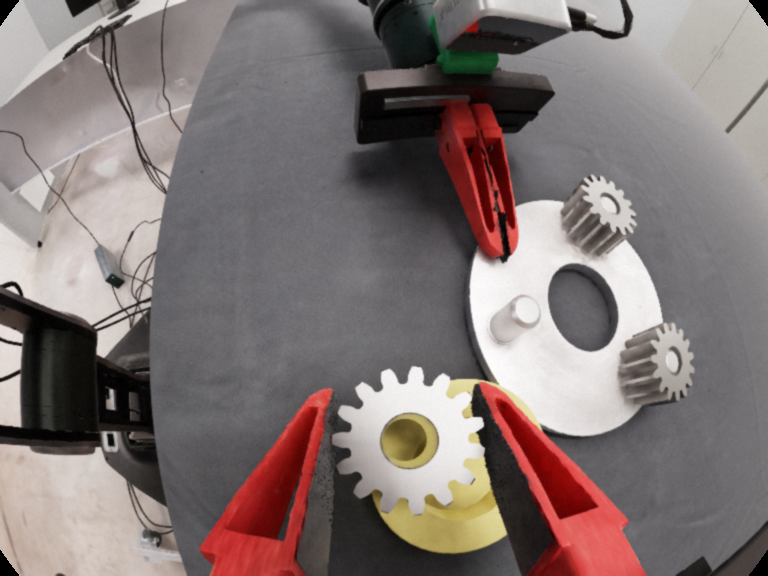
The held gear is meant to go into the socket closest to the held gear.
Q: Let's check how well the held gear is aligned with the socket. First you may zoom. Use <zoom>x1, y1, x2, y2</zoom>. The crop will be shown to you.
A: <zoom>210, 206, 580, 576</zoom>
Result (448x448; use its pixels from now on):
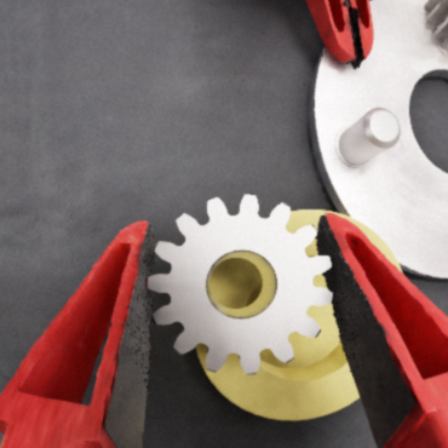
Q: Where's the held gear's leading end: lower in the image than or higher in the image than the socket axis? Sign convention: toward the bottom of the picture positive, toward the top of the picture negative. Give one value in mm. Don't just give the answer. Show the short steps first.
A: Leading end at [235, 283], socket at [309, 320]
Gap along the axis ≈ 10.9 mm
Pushed straight in, it lands at [231, 280]
Its miss has a component of 44.6 px toward the top of the picture
Scale that way ≈ 3.03 px/mm
Offset = 44.6 / 3.03 = 14.7 mm
=> -14.7
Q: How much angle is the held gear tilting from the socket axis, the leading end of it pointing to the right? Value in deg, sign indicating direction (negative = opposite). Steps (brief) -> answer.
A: Leading end at [235, 283]
20 mm back along its center line: [240, 284]
If it were straight, that would be at [245, 290]
The difference has a component of 5.5 px to the left
At about 4.27 px/mm, that's 5.5 / 4.27 = 1.3 mm
Its rear end leans asin(1.3 / 20) = 4° that way, so its leading end points to the right
=> +4
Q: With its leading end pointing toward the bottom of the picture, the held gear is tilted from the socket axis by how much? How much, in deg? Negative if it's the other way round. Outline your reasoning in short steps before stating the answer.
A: Leading end at [235, 283]
20 mm back along its center line: [240, 284]
If it were straight, that would be at [245, 290]
The difference has a component of 6.7 px toward the top of the picture
At about 4.12 px/mm, that's 6.7 / 4.12 = 1.6 mm
Its rear end leans asin(1.6 / 20) = 5° that way, so its leading end points toward the bottom of the picture
=> +5
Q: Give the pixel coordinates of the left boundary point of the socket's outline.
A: [242, 324]
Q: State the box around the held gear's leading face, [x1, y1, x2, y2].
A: [162, 211, 308, 353]
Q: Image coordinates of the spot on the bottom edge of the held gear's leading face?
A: [236, 354]
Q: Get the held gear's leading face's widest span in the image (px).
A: 148 px
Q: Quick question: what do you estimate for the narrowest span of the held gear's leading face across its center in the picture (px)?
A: 141 px
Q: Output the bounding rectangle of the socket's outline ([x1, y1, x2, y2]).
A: [242, 256, 369, 380]
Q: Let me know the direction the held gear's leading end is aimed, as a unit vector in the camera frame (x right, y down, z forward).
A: [0.01, 0.45, 0.89]
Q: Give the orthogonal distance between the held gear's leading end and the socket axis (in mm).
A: 28.9 mm
